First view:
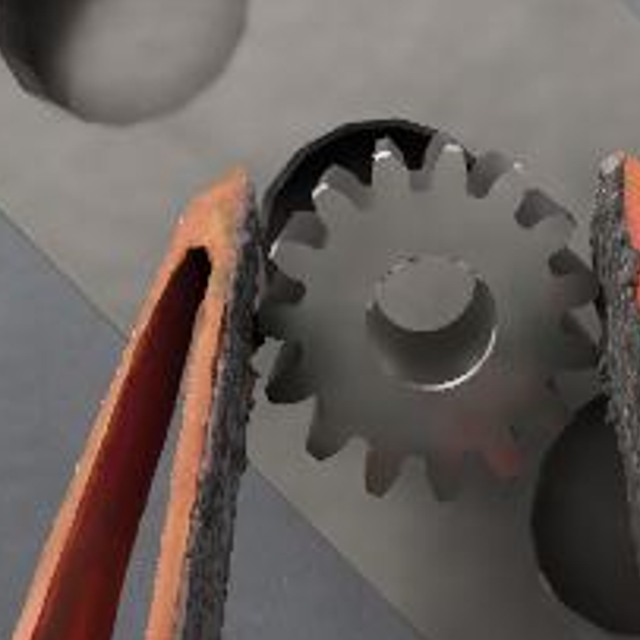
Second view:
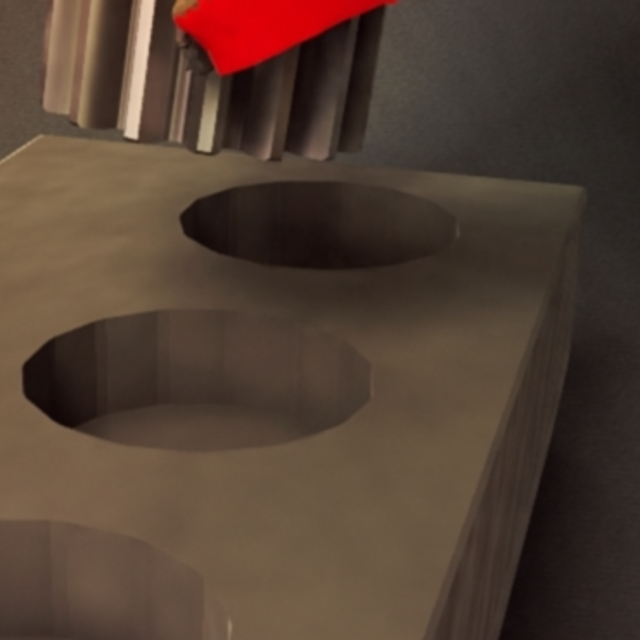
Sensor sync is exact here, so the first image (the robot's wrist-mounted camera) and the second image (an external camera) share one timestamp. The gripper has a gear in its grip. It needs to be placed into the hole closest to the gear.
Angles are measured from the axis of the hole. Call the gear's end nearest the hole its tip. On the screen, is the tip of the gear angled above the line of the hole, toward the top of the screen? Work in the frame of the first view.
Yes

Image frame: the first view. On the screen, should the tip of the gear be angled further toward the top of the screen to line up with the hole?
No

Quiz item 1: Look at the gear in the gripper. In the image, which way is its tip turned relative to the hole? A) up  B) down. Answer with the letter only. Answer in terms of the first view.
A

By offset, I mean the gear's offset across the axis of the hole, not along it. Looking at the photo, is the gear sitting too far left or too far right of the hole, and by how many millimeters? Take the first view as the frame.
Too far right, 6.6 mm

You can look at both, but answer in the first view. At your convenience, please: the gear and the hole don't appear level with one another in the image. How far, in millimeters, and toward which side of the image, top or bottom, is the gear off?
Toward the bottom, 3.1 mm
